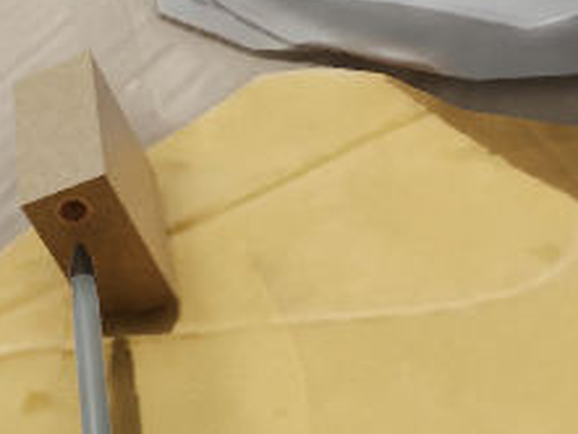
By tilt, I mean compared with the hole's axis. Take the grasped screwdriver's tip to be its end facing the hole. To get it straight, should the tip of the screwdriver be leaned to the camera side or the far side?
Lean it 3° to the far side.

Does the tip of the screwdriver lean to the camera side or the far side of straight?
It leans to the camera side, by 3°.

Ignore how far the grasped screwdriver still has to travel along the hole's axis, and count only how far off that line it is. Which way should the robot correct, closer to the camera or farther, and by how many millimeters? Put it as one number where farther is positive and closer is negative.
-7.2 mm

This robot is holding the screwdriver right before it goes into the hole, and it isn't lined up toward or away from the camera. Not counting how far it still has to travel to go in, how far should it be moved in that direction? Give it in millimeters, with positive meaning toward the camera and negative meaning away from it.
+7.2 mm
